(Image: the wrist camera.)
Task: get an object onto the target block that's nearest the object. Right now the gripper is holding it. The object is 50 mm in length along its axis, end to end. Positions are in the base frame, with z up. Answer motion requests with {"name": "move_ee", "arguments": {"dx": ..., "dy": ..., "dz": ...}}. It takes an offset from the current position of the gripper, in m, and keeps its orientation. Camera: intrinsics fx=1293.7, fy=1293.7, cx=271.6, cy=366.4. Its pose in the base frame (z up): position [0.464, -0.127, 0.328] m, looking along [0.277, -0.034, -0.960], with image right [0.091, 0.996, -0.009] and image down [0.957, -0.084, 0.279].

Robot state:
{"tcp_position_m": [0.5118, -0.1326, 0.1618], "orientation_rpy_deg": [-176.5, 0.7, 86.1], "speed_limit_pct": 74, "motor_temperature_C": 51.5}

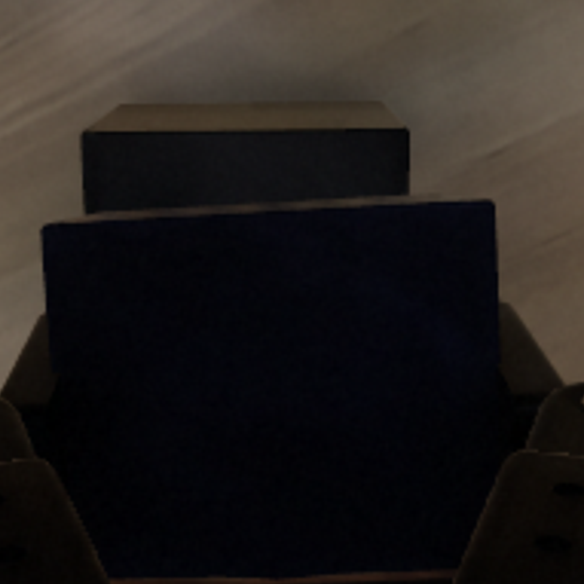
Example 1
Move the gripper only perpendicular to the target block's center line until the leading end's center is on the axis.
{"name": "move_ee", "arguments": {"dx": 0.0046, "dy": -0.0070, "dz": 0.0000}}
